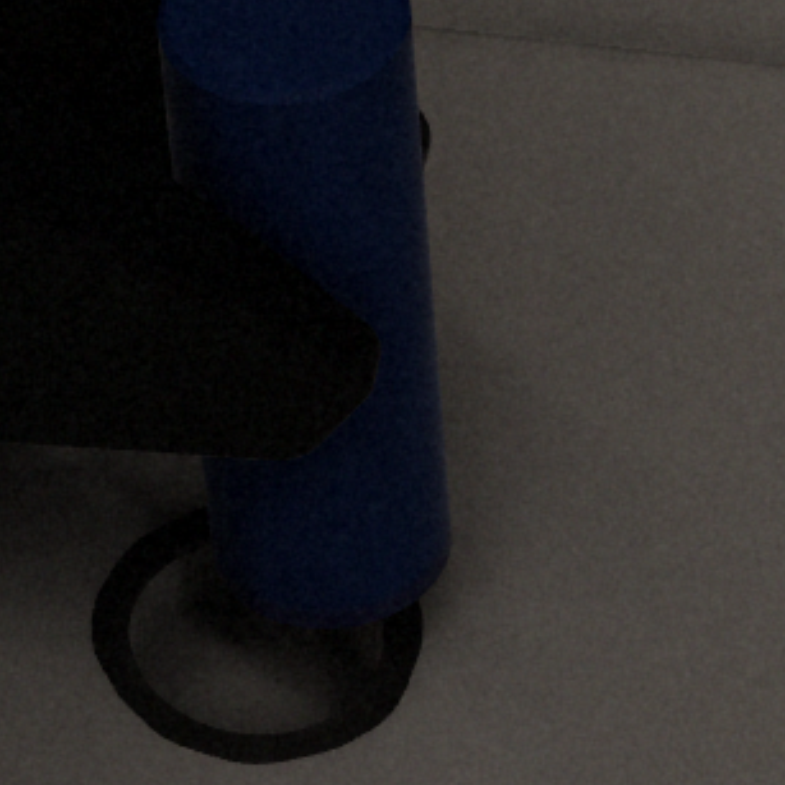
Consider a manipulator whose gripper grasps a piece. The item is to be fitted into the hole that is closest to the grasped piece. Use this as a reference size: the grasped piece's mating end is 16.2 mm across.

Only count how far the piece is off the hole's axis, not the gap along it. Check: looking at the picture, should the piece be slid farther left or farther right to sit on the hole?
Farther left
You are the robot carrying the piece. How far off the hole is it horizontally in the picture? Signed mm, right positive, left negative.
+4.6 mm
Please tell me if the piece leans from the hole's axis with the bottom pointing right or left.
Right
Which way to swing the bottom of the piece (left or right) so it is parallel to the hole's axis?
Left
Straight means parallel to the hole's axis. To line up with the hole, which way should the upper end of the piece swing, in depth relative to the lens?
Toward the lens
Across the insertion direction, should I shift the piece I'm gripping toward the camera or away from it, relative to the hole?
I should shift it toward the camera.
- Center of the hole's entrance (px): (256, 631)
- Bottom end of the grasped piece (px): (332, 546)
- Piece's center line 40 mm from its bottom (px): (293, 116)
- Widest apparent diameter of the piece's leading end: 241 px
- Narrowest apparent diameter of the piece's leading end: 173 px
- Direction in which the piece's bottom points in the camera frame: [0.08, 0.69, 0.72]
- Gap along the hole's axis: 2.5 mm
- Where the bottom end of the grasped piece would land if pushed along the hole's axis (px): (330, 569)
